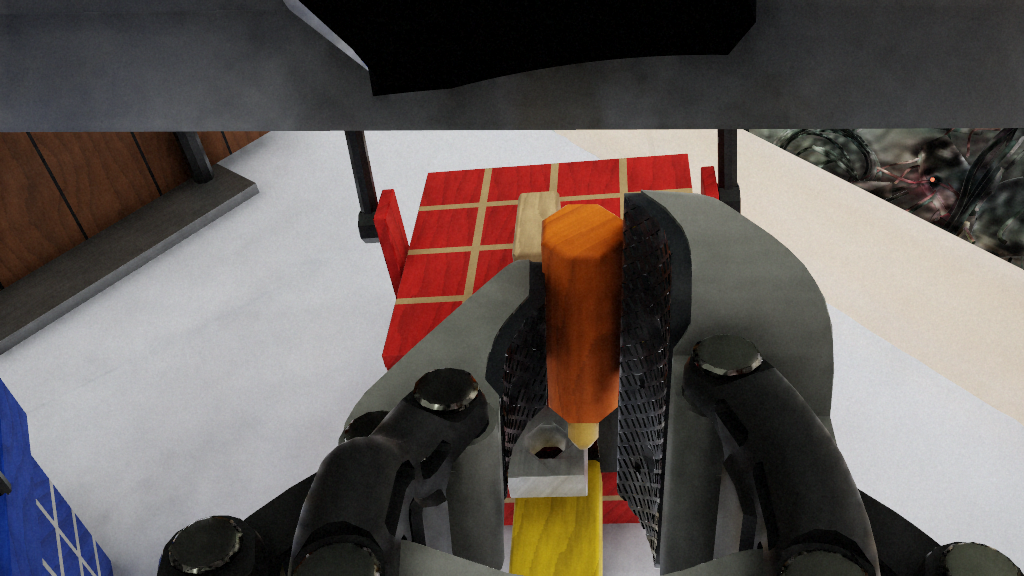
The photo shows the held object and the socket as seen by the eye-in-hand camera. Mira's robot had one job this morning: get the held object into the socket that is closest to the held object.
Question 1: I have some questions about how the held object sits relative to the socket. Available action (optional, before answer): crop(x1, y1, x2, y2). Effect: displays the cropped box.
crop(450, 330, 660, 540)
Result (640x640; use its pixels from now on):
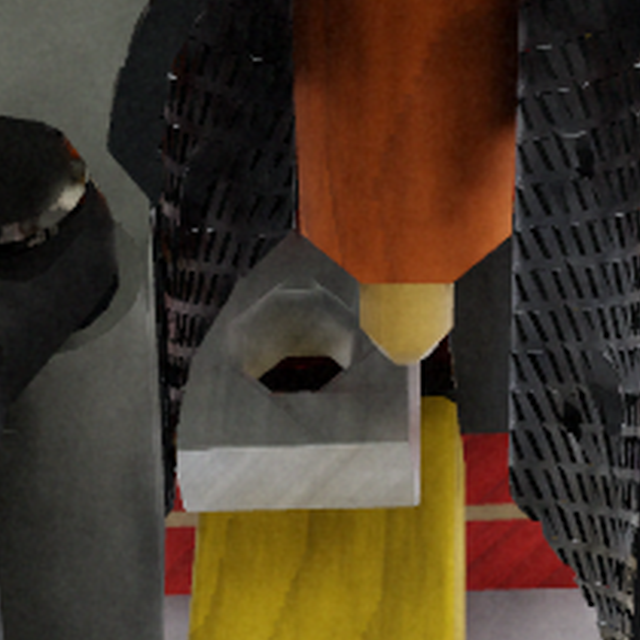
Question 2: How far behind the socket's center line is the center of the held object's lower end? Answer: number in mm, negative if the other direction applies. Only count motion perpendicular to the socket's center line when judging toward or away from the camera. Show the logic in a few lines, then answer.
Leading end at [406, 346], socket at [295, 341]
Gap along the axis ≈ 2.7 mm
Pushed straight in, it lands at [409, 372]
Its miss has a component of 48.1 px toward the viewer
Scale that way ≈ 11.54 px/mm
Offset = 48.1 / 11.54 = 4.2 mm
Final answer: -4.2
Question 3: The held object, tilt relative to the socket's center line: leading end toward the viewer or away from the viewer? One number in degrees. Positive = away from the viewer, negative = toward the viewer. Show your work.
If it were straight, the held object would be seen about 40° from end-on
It's seen about 35° from end-on
Its top leans 40 - 35 = 5° toward the viewer, so its leading end points away from the viewer
Final answer: 5
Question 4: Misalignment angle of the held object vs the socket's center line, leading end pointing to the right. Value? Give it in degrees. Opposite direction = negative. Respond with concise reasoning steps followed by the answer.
Leading end at [406, 346]
30 mm back along its center line: [405, 53]
If it were straight, that would be at [362, 23]
The difference has a component of 36.9 px to the right
At about 16.88 px/mm, that's 36.9 / 16.88 = 2.2 mm
Its top leans asin(2.2 / 30) = 4° that way, so its leading end points to the left
Final answer: -4
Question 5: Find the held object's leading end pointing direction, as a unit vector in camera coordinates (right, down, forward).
[0.06, 0.70, 0.71]
